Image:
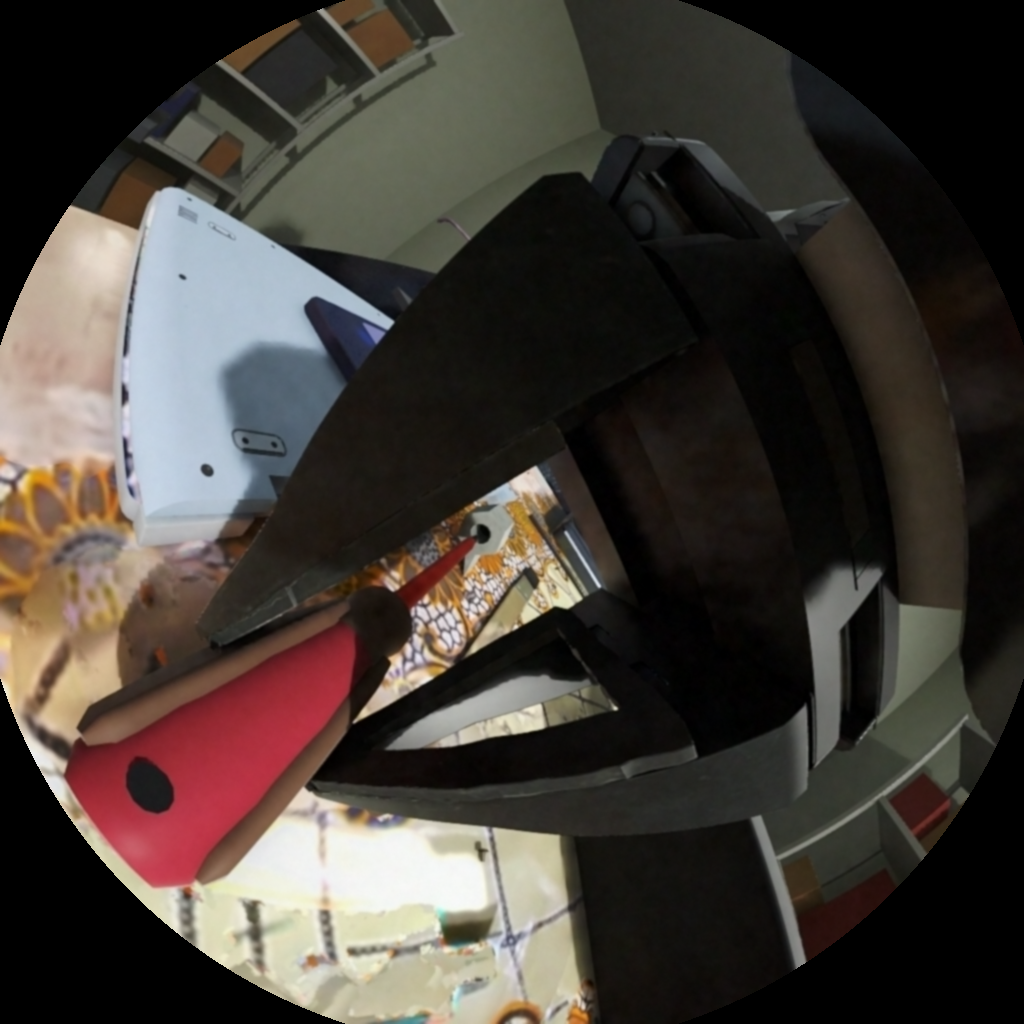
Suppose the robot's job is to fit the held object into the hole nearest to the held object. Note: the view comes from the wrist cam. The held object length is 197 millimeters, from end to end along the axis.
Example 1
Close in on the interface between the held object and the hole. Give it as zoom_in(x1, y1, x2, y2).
zoom_in(420, 480, 520, 580)
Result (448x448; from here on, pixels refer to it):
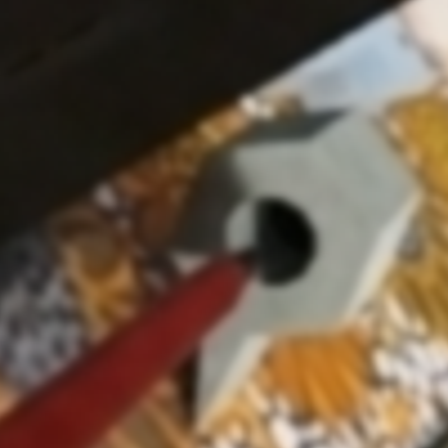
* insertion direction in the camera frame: [0.18, -0.18, 0.97]
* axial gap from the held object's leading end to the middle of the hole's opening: 0.0015 m
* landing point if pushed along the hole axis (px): [262, 250]
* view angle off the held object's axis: 19 degrees
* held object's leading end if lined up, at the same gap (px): [268, 244]
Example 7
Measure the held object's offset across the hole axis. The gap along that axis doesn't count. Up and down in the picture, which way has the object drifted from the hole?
Down
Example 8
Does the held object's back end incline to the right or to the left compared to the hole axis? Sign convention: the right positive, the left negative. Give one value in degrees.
+1
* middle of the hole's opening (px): [271, 241]
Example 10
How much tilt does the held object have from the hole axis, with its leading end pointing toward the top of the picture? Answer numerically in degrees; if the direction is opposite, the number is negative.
-3
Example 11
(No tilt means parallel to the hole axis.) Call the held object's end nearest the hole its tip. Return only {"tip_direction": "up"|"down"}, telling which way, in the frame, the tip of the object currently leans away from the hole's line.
{"tip_direction": "down"}
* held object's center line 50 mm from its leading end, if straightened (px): [116, 379]
